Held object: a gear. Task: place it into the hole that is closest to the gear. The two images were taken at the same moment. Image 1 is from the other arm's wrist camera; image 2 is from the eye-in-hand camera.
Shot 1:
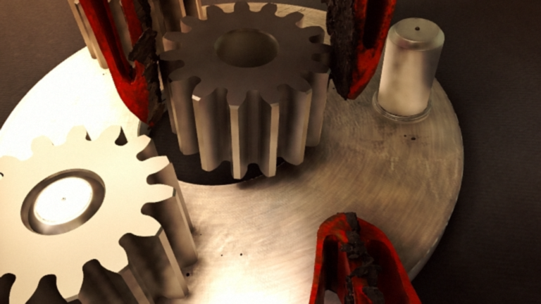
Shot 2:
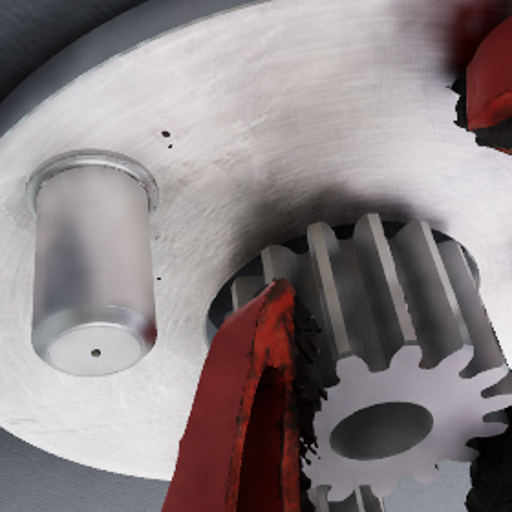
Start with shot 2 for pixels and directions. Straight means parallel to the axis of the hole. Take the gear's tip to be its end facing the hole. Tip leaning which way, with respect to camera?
Away from the camera.

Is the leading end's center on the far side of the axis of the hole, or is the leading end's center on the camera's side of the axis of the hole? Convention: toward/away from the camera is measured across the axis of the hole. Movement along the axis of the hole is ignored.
Camera's side

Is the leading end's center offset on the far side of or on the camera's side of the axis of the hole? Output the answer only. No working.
Camera's side
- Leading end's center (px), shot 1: (247,120)
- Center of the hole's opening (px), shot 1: (223,118)
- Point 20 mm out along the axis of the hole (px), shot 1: (213,64)
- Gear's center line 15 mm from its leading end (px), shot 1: (247,79)
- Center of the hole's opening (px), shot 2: (345,315)
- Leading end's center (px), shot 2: (349,303)
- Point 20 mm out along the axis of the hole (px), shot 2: (370,412)
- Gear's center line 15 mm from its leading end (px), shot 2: (367,375)
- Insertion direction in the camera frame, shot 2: [-0.21, -0.75, 0.62]
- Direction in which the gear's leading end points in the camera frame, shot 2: [-0.19, -0.70, 0.69]
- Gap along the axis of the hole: 4 mm
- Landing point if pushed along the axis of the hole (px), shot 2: (344,282)
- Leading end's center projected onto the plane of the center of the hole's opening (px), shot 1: (249,131)

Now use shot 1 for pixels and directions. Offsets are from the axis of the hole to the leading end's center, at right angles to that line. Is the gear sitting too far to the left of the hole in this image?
No

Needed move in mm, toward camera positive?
-7 mm

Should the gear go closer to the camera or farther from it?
Farther
